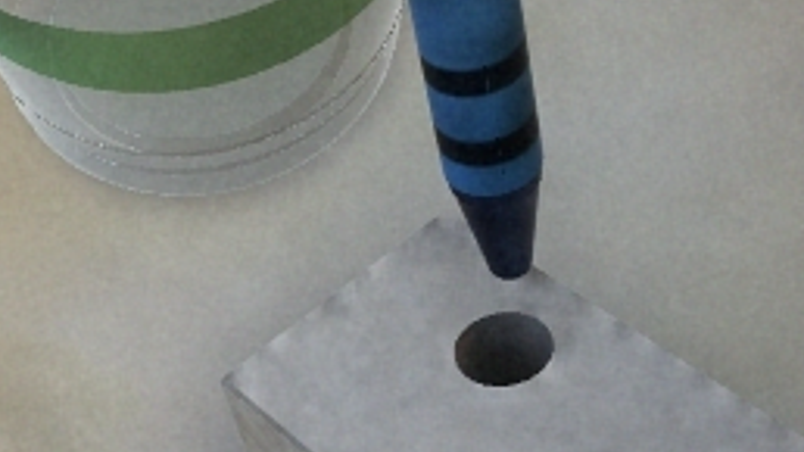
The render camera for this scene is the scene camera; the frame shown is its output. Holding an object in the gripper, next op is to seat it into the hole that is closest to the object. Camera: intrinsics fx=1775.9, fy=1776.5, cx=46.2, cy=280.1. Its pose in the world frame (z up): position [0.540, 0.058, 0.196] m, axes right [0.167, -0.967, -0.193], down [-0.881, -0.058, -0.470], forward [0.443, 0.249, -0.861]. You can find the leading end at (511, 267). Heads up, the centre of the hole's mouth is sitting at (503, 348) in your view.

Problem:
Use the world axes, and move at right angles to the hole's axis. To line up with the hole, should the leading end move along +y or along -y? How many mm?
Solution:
2.3 mm +y
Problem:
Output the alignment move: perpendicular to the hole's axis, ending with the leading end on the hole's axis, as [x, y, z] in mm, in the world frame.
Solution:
[1.0, 2.3, -0.7]
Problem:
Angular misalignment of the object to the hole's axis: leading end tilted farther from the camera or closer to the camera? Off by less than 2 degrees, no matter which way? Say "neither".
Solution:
neither
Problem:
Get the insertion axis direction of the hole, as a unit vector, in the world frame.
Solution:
[-0.25, -0.17, -0.95]
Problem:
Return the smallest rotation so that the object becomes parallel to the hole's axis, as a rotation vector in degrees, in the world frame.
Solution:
[-1, 0, 0]
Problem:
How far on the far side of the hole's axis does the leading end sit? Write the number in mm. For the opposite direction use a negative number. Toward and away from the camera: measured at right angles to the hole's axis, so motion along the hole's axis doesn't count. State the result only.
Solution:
-1.6
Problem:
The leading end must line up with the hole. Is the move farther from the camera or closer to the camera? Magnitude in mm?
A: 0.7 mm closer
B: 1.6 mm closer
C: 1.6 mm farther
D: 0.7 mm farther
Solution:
C
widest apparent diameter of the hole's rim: 101 px
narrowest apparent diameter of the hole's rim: 73 px
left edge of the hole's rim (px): (454, 357)
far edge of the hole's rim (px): (496, 313)
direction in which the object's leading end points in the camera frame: [0.30, 0.67, 0.68]
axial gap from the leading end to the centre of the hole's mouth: 11.6 mm
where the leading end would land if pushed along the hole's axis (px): (529, 357)
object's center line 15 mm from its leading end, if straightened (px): (484, 137)
